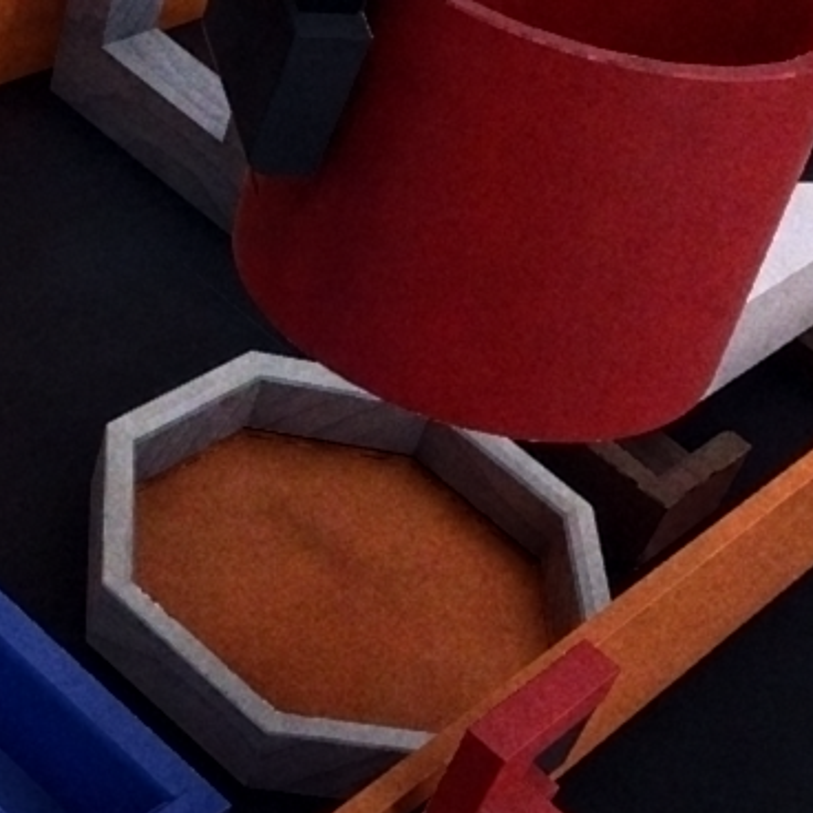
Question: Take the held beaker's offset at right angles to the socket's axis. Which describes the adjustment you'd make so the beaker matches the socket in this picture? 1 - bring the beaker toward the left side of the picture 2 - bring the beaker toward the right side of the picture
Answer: 1
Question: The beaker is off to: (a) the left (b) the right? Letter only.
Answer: b
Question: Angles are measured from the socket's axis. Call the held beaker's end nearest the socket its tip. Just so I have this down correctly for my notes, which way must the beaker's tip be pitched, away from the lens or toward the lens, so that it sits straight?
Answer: Away
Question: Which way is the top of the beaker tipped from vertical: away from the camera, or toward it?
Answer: away
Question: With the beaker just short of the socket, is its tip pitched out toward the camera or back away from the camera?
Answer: Out toward the camera
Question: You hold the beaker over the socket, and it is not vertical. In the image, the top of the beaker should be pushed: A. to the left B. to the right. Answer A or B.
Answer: B
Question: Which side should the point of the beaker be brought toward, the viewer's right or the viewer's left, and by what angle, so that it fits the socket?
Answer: The viewer's left, 4.3°
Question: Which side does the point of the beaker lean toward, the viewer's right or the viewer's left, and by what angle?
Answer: The viewer's right, 4.3°
